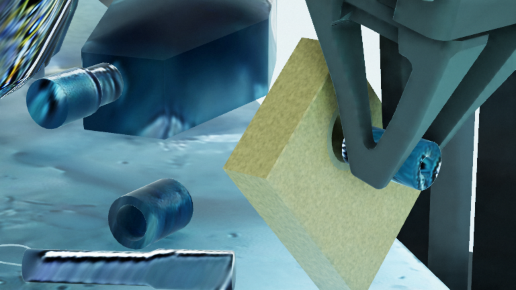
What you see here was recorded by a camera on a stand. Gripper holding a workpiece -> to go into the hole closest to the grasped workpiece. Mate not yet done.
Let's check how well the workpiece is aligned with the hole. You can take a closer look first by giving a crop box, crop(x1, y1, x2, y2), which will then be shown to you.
crop(280, 70, 440, 230)
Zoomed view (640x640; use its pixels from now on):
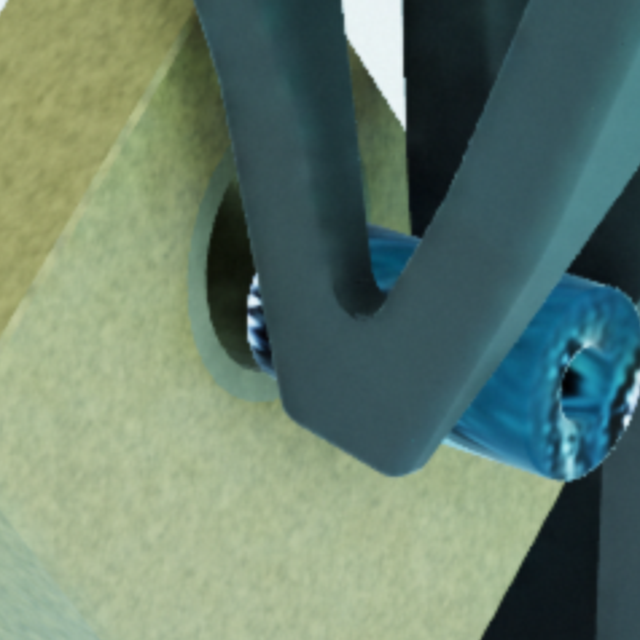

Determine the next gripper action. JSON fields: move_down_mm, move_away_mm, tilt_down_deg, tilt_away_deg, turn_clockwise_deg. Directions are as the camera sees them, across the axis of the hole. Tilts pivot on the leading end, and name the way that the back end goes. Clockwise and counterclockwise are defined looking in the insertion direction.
{"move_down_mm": -3.5, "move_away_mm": -2.8, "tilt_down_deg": -4, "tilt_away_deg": 2, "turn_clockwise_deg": 0}

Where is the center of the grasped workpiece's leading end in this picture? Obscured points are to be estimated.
[302, 294]

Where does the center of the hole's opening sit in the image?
[280, 251]

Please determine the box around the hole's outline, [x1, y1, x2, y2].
[206, 130, 352, 371]

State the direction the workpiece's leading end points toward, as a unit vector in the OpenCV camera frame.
[-0.73, -0.25, 0.64]

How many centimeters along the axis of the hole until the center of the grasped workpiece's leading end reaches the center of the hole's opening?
0.14 cm

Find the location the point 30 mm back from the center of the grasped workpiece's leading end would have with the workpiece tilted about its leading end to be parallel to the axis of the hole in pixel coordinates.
[575, 353]

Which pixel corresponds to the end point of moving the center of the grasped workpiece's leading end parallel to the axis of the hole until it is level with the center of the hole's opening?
[289, 292]

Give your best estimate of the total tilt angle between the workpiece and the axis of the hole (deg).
5°
